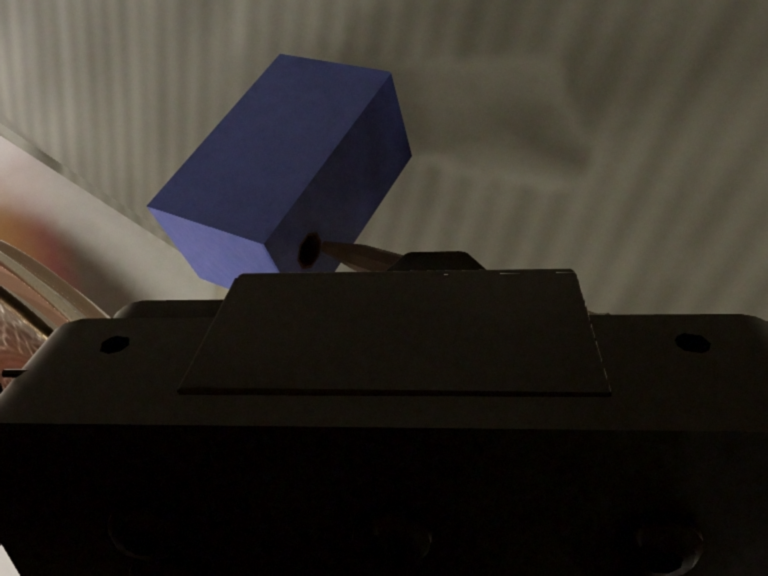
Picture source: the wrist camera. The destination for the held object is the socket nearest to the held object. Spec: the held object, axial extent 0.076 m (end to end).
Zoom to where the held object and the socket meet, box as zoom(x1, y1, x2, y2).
zoom(270, 180, 400, 310)
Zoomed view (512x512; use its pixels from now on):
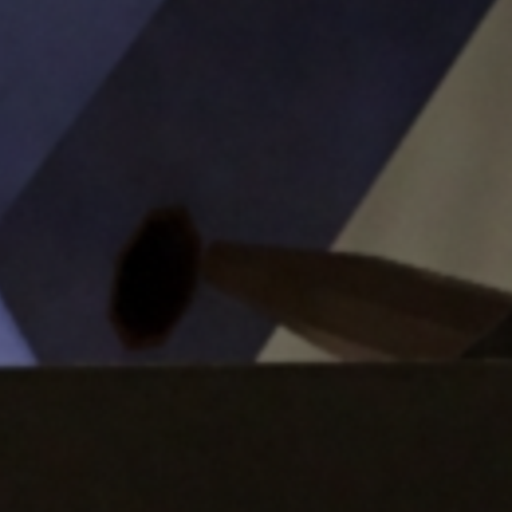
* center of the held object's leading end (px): (211, 260)
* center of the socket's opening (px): (156, 278)
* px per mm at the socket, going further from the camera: 8.4
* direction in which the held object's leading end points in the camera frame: [-0.80, -0.27, 0.54]
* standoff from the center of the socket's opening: 2.4 mm
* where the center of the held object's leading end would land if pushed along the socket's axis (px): (182, 251)
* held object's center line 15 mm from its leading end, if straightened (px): (403, 320)
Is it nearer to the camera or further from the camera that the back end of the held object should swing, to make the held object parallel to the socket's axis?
further
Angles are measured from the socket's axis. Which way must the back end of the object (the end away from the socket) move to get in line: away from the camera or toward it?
Away from the camera
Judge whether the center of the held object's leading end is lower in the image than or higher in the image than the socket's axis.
higher
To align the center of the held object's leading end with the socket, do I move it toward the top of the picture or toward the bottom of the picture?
down
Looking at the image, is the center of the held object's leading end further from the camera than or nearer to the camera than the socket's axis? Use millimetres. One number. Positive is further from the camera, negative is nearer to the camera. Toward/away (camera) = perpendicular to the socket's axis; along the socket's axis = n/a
2.1
